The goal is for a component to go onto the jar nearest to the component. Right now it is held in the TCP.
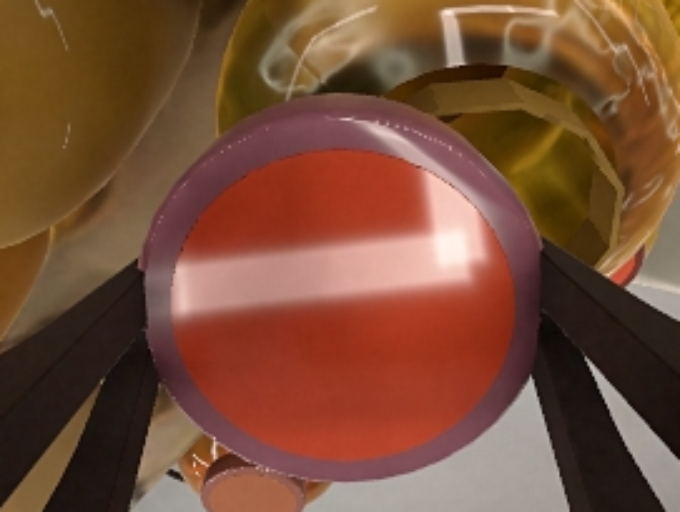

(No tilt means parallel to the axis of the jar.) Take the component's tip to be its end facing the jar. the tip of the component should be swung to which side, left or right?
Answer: right
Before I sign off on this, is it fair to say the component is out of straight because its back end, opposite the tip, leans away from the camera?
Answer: No
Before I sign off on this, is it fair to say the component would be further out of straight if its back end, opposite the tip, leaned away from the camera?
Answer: No
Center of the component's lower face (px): [341, 269]
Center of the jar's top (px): [478, 229]
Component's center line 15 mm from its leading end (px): [342, 314]
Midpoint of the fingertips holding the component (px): [341, 263]
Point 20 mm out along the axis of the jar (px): [504, 300]
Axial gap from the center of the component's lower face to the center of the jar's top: 11.6 mm
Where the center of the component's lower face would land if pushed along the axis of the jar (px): [341, 231]
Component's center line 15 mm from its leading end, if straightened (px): [342, 330]
